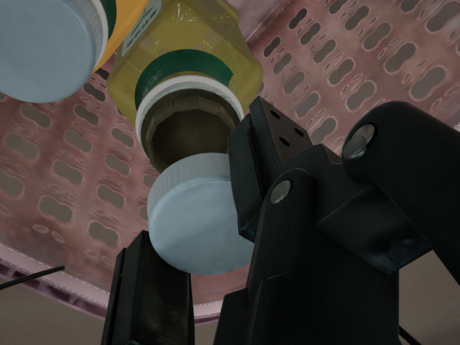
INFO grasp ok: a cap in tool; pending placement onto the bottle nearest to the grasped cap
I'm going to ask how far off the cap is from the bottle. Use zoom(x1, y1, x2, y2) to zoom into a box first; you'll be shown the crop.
zoom(100, 70, 310, 280)
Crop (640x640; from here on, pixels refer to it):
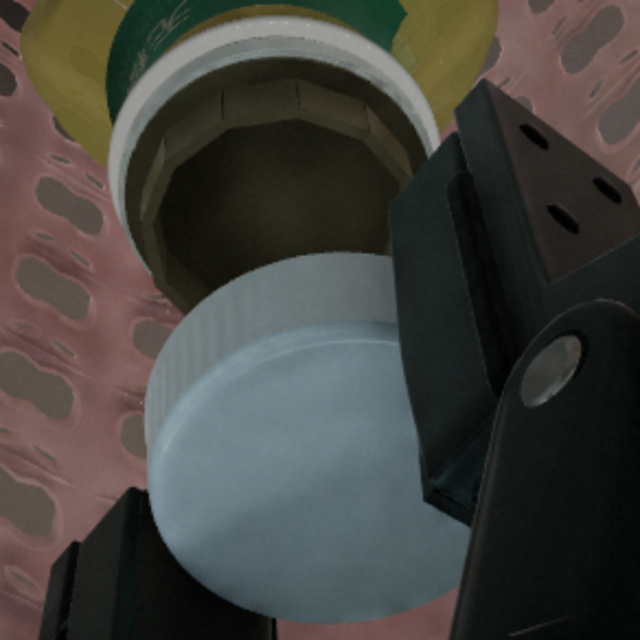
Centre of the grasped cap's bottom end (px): (334,410)
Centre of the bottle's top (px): (283,236)
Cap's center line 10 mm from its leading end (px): (342,471)
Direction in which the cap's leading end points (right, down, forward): [-0.11, -0.55, 0.83]
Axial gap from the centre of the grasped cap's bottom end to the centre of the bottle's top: 29.2 mm
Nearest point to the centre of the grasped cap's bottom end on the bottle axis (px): (300,380)
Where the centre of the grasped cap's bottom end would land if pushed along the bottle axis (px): (313,263)
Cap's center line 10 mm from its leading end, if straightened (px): (342,471)
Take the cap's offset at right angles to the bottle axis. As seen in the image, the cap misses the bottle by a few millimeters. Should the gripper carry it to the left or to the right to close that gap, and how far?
To the left, 3.1 mm
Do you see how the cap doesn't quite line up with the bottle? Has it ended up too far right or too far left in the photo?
It's ended up too far right.
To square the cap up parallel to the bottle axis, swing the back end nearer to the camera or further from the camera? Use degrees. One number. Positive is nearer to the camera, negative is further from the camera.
0
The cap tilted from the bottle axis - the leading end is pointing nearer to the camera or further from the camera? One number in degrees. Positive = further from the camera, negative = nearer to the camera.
0
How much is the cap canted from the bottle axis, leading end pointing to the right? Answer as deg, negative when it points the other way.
0
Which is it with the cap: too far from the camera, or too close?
Too far from the camera, 4.3 mm.
